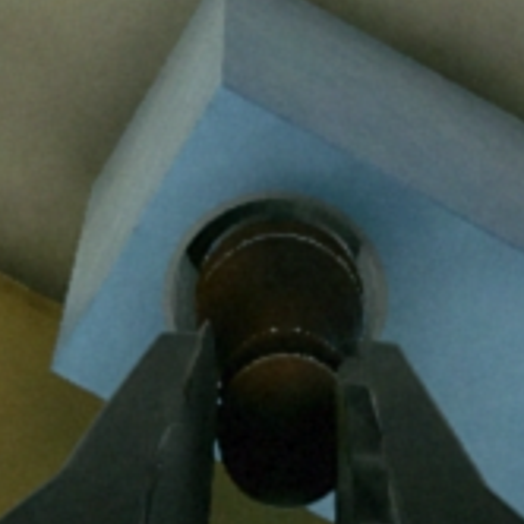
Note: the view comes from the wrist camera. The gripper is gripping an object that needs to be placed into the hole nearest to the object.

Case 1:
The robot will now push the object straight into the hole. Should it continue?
No. Move the object 2.4 mm away from the viewer. Then push it straight in.

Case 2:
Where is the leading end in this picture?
x=278, y=284

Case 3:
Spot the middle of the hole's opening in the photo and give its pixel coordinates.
x=275, y=299

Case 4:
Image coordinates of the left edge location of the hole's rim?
x=170, y=302

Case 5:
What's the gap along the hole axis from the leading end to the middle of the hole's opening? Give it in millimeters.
1.7 mm

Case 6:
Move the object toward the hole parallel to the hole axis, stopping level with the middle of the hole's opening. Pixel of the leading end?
x=277, y=275

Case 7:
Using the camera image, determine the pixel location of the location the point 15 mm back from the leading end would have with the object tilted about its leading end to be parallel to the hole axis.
x=281, y=371
